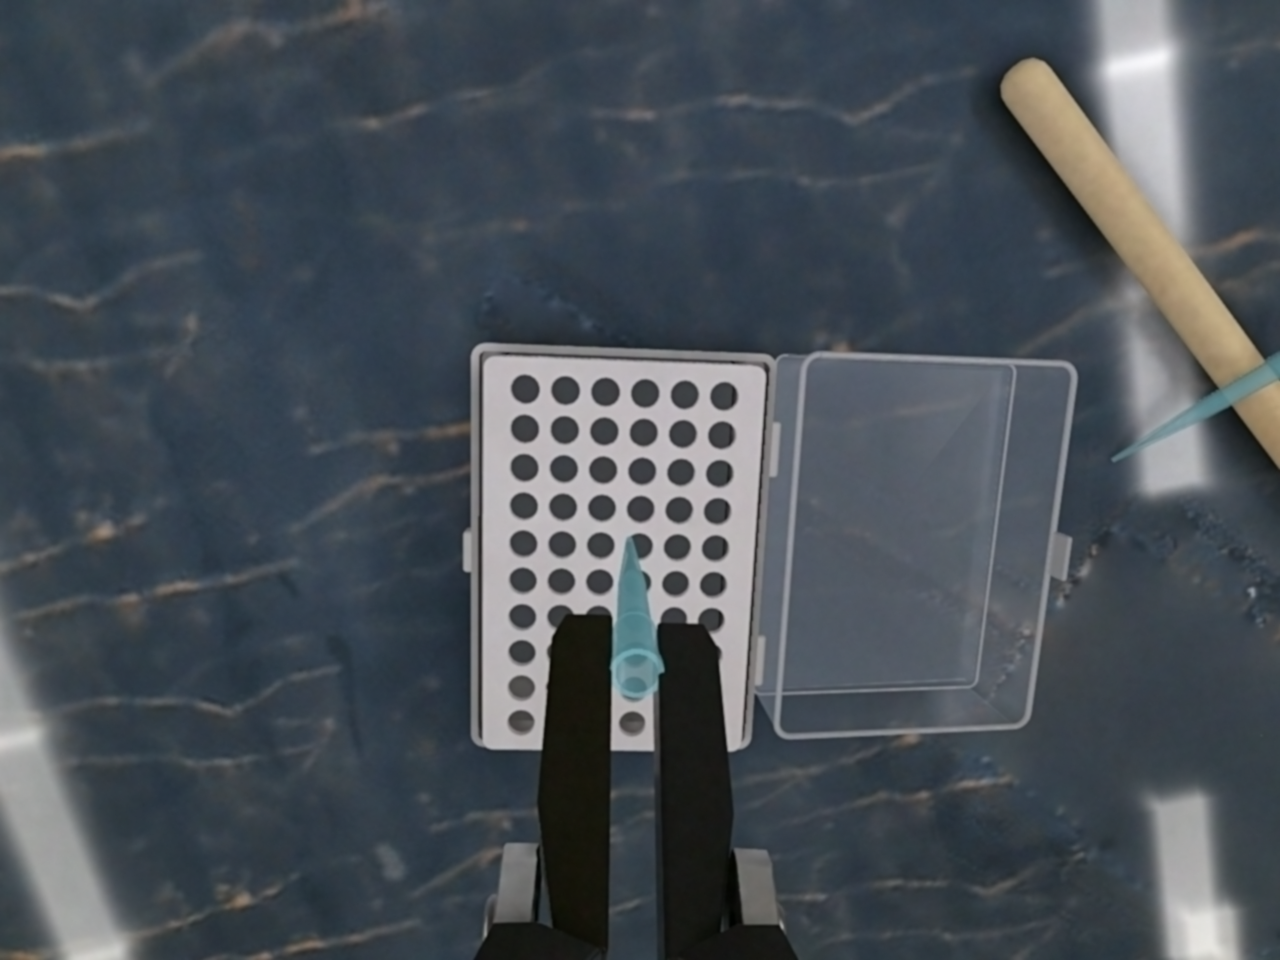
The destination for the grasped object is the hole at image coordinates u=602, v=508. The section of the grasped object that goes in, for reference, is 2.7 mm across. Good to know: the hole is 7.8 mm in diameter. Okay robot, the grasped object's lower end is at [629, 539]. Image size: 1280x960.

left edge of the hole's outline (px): [587, 508]
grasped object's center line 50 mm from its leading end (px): [634, 623]

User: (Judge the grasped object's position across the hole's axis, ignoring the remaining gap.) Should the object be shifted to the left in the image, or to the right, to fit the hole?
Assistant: It should be shifted to the left.

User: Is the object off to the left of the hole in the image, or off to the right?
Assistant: It's off to the right.

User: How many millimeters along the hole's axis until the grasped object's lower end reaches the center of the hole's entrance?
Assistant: Can't tell exactly when looking along the axis: roughly 9 to 30 mm. A look from the side would help.

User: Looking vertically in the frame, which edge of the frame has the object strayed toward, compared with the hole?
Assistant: The bottom edge
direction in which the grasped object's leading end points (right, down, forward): [-0.03, -0.25, 0.97]

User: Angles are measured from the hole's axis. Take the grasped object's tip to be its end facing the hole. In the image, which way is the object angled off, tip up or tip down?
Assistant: Tip up

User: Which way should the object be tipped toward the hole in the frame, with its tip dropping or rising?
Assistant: dropping
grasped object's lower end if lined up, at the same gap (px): [602, 518]
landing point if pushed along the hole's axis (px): [627, 528]
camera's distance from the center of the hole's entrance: 20.8 cm

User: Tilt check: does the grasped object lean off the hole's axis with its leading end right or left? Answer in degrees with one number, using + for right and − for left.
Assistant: 1

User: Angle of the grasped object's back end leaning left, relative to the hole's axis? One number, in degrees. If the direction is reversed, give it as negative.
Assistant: 1
